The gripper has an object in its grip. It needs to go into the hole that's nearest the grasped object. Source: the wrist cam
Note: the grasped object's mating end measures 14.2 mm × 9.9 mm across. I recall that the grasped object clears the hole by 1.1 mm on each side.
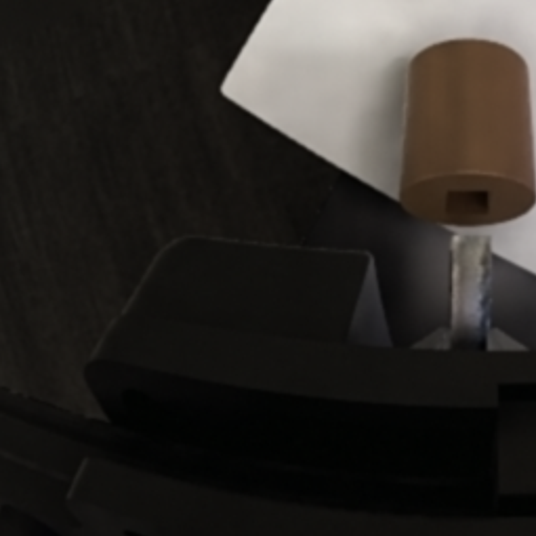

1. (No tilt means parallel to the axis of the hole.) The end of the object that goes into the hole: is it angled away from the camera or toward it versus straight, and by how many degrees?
Toward the camera, 16°
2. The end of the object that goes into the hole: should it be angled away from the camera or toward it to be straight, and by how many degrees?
Away from the camera, 16°
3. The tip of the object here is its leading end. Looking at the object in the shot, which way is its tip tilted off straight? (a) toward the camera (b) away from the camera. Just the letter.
a
